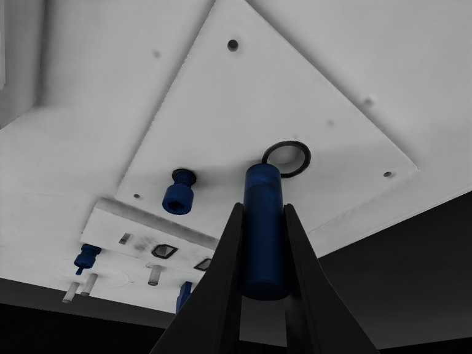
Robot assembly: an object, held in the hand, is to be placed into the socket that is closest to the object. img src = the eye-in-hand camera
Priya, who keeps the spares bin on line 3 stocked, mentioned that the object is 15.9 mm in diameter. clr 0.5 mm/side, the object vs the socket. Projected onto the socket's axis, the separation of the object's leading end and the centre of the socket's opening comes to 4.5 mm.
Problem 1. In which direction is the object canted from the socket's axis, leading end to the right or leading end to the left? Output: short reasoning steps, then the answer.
Leading end at [262, 175]
30 mm back along its center line: [263, 233]
If it were straight, that would be at [268, 233]
The difference has a component of 4.7 px to the left
At about 2.8 px/mm, that's 4.7 / 2.8 = 1.7 mm
Its rear end leans asin(1.7 / 30) = 3° that way, so its leading end points to the right
Answer: Right
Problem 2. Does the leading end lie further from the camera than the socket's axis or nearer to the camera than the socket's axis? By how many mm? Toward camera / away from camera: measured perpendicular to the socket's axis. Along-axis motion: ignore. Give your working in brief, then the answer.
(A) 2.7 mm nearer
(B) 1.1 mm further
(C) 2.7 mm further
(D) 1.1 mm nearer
Leading end at [262, 175], socket at [285, 161]
Gap along the axis ≈ 4.5 mm
Pushed straight in, it lands at [262, 169]
Its miss has a component of 4.4 px further from the camera
Scale that way ≈ 1.62 px/mm
Offset = 4.4 / 1.62 = 2.7 mm
Answer: C
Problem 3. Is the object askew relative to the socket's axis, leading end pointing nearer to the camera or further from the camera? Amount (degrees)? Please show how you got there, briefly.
Leading end at [262, 175]
30 mm back along its center line: [263, 233]
If it were straight, that would be at [268, 233]
The difference has a component of 0.8 px nearer to the camera
At about 1.52 px/mm, that's 0.8 / 1.52 = 0.5 mm
Its rear end leans asin(0.5 / 30) = 1° that way, so its leading end points further from the camera
Answer: 1 degree further
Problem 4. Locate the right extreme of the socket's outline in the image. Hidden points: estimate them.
[305, 158]
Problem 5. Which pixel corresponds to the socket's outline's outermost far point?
[287, 174]
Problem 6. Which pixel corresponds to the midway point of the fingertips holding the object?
[265, 215]
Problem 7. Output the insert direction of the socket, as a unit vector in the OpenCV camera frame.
[0.03, -0.70, 0.72]
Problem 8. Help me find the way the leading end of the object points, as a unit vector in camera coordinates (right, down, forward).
[0.08, -0.69, 0.72]
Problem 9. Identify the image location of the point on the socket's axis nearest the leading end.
[287, 167]
